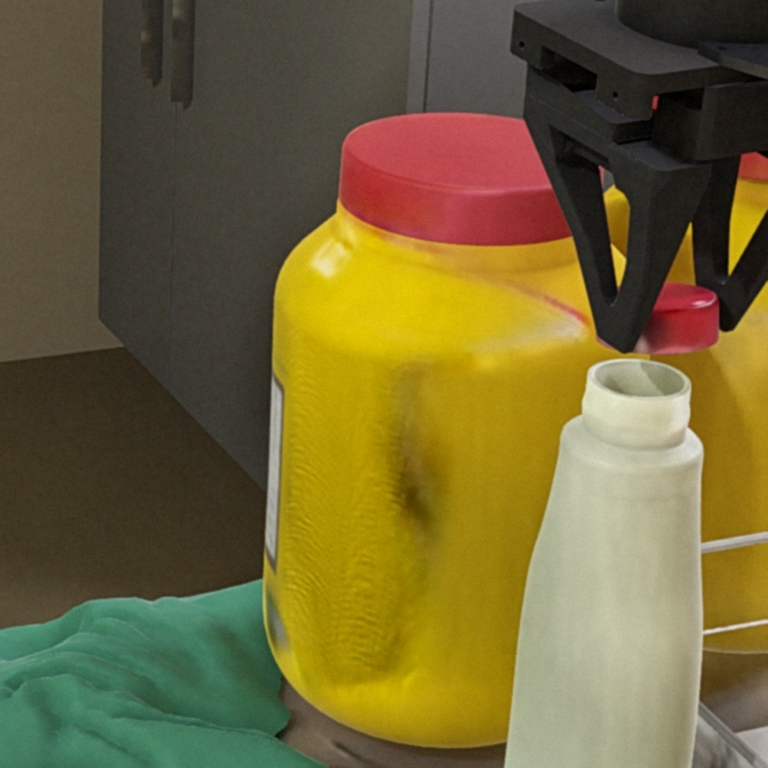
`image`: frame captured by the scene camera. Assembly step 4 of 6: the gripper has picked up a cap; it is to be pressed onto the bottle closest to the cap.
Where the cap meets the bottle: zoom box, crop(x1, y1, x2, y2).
crop(518, 240, 768, 490)
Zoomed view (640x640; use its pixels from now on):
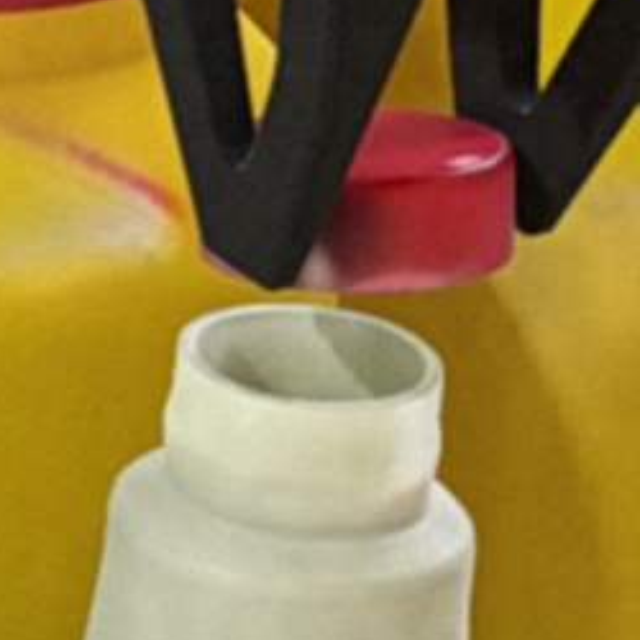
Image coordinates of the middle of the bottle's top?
(311, 354)
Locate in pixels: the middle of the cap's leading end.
(356, 251)
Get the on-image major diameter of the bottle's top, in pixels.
265 px
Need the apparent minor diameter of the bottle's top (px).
101 px
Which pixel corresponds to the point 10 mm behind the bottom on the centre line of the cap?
(356, 172)
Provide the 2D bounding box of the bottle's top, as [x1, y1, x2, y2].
[179, 302, 443, 407]
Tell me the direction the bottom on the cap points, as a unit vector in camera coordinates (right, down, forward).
[0.03, 0.96, 0.29]
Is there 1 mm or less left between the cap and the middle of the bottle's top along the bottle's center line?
no
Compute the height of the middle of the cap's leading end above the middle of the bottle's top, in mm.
16.3 mm
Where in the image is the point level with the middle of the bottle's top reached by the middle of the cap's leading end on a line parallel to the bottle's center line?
(341, 373)
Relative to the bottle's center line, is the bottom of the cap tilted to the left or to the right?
right
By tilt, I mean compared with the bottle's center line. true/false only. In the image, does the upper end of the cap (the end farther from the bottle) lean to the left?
true
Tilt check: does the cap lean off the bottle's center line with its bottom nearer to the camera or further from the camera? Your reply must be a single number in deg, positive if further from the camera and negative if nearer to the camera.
-6
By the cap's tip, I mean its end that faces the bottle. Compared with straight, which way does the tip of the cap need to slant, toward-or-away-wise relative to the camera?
Away from the camera
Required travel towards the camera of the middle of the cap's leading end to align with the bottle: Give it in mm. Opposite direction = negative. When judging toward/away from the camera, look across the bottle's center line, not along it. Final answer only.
-5.0
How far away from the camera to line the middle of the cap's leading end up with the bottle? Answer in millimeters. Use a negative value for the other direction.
+5.0
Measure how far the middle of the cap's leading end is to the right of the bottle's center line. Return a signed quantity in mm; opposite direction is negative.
+4.1
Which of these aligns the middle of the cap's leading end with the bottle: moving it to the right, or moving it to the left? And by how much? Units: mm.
left, 4.1 mm
